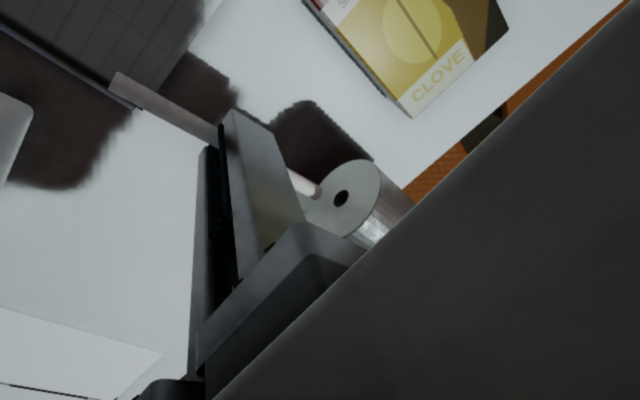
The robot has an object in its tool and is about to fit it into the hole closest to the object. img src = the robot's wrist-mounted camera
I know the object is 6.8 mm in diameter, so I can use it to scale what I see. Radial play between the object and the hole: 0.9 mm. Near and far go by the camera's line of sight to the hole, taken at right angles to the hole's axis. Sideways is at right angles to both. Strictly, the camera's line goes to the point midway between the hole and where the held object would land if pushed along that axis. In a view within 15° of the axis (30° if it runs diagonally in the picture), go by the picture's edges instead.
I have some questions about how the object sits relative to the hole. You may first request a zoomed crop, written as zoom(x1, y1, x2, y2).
zoom(280, 150, 380, 250)
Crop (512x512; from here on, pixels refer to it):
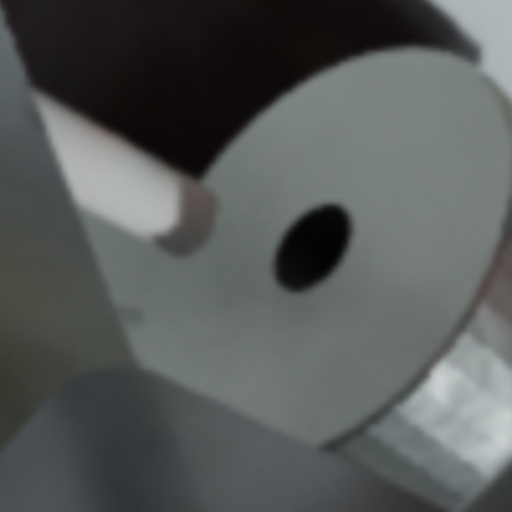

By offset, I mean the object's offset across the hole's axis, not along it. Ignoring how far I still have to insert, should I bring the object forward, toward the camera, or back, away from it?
I should bring it forward.

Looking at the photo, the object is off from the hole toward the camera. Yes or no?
No

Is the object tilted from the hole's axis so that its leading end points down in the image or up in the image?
up
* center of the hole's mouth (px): x=312, y=247
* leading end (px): x=195, y=224
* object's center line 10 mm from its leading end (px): x=110, y=177
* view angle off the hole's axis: 52°
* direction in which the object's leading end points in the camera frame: [0.73, 0.39, 0.55]
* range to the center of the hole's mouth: 14.9 cm
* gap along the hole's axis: 5.0 mm
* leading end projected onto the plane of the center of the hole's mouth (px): x=232, y=251
